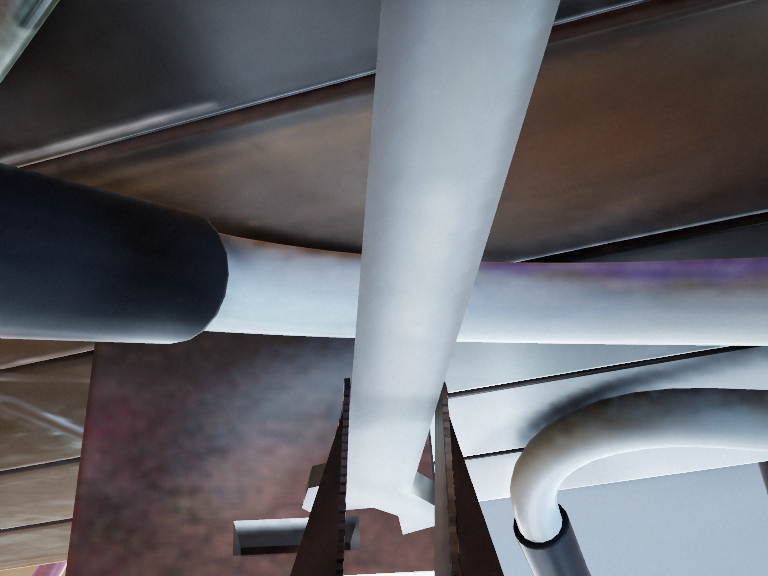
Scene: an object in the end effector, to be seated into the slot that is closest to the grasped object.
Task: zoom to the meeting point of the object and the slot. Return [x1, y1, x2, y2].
[170, 206, 540, 576]
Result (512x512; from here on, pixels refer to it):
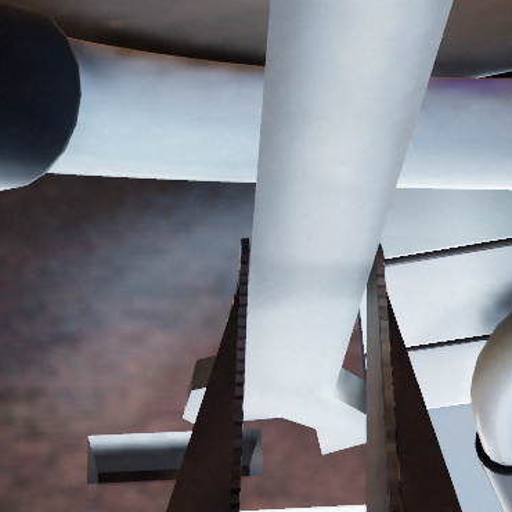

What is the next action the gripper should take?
Tilt the object's tail end 3° down in the image, pivoting on its leading end. Roll it 11° counterclockwise, as seen from its tail end. Move the object 14 mm left and 4 mm up in the image. Then guide it straight in.

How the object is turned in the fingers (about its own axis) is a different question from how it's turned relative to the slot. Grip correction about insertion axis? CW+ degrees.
-6°

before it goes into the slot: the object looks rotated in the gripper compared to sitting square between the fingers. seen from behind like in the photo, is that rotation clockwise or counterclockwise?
clockwise

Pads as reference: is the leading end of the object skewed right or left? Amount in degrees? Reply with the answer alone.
0°

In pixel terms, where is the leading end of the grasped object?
[275, 434]

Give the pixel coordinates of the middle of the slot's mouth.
[175, 455]

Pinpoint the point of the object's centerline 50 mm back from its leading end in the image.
[308, 286]

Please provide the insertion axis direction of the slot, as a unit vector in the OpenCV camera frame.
[-0.10, 0.50, 0.86]

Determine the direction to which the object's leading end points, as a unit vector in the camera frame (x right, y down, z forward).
[-0.08, 0.54, 0.83]

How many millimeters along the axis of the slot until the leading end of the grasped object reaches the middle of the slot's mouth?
Hard to tell from nearly end-on: roughly 18 to 37 mm. A side view would help.

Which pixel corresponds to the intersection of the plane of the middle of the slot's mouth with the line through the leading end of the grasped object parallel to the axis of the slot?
[258, 481]
